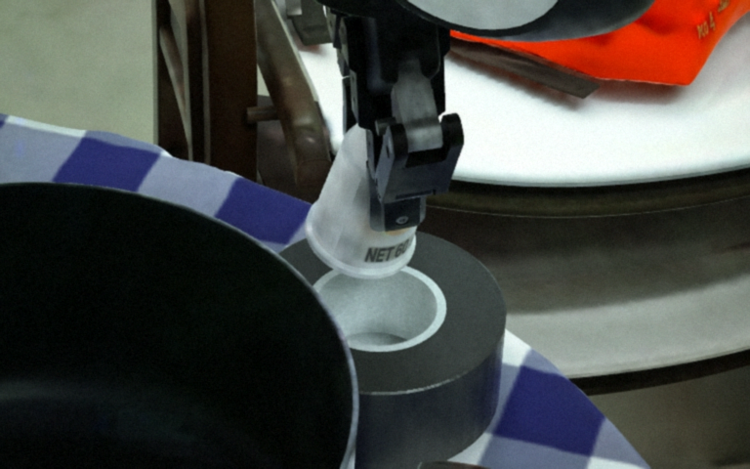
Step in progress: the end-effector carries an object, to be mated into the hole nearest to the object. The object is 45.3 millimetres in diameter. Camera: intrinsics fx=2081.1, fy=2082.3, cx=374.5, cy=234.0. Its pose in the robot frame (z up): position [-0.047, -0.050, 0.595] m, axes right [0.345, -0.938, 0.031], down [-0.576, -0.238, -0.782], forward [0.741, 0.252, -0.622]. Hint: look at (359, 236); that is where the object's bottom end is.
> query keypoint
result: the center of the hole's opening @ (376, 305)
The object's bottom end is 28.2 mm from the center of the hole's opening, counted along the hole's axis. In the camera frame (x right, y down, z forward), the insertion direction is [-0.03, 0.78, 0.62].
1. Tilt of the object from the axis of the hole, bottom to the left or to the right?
left
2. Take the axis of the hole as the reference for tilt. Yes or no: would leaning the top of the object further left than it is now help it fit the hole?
yes
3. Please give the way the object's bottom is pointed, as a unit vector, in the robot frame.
[0.08, 0.25, -0.96]
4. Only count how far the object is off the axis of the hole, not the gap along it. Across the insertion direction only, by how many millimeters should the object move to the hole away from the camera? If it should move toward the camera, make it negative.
-9.0 mm
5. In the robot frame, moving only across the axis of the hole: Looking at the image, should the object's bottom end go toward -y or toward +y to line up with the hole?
-y
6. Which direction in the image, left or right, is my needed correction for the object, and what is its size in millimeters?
Right, 8.0 mm
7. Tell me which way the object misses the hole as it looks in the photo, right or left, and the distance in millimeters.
Left, 8.0 millimeters
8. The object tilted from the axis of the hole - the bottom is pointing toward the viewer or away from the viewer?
away
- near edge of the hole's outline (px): (375, 345)
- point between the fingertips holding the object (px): (383, 184)
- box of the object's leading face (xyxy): [304, 194, 413, 280]
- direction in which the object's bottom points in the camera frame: [-0.23, 0.65, 0.73]
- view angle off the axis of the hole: 50°
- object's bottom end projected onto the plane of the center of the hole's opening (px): (357, 290)
